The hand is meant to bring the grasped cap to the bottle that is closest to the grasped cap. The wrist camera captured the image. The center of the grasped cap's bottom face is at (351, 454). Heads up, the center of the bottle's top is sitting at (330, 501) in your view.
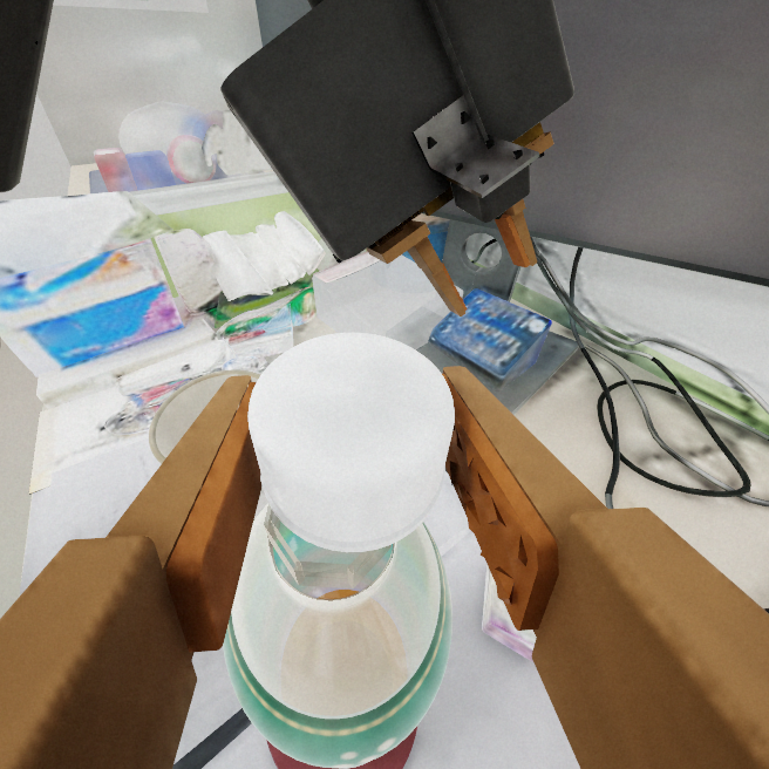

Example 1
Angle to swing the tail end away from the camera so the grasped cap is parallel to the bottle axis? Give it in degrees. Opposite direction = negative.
0

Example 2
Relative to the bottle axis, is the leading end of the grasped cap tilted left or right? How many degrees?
1 deg right

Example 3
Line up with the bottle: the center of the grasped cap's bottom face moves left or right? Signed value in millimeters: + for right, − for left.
-4

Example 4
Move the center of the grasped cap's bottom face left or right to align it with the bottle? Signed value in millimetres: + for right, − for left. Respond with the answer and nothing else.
-4

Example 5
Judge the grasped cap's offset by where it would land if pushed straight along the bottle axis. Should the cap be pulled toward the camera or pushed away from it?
pulled
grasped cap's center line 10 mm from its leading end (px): (351, 417)
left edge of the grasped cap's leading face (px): (262, 460)
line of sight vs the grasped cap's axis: 33 deg
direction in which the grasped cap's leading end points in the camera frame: [0.02, 0.79, 0.62]

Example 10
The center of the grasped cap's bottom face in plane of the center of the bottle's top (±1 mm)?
no
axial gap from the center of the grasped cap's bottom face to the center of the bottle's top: 13 mm
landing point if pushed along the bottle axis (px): (352, 492)
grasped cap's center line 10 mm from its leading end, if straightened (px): (351, 417)
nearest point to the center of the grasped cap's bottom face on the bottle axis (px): (327, 463)
